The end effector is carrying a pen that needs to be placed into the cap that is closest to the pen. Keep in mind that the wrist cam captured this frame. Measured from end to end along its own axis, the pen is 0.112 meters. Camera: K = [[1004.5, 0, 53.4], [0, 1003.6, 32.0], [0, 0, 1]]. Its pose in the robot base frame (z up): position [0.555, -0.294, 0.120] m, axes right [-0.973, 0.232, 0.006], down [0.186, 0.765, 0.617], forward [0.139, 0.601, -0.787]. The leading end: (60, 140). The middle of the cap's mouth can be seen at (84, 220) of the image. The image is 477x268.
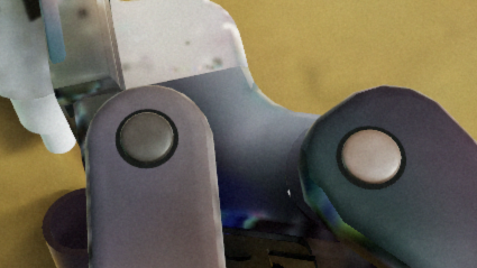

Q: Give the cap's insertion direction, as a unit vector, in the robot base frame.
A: [0.00, 1.00, 0.00]

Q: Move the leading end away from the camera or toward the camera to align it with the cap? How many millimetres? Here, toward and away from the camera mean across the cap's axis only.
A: Toward, 3.6 mm

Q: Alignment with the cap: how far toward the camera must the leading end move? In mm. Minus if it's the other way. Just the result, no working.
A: 3.6

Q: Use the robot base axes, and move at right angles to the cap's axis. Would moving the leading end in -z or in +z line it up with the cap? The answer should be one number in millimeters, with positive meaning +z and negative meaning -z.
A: 3.6

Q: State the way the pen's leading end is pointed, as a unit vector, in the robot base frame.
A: [0.03, 0.99, -0.15]

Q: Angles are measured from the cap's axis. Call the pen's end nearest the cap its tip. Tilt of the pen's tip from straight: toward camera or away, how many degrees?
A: Away, 9°

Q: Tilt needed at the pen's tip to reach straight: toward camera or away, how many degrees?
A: Toward, 9°

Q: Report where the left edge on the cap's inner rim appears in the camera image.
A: (50, 231)

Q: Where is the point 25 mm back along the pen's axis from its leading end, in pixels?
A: (25, 35)

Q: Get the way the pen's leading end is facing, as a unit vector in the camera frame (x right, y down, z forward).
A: [0.20, 0.67, 0.72]

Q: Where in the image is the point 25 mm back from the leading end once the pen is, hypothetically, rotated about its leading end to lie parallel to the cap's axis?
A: (20, 18)

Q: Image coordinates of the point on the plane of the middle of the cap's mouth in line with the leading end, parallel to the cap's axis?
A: (81, 204)
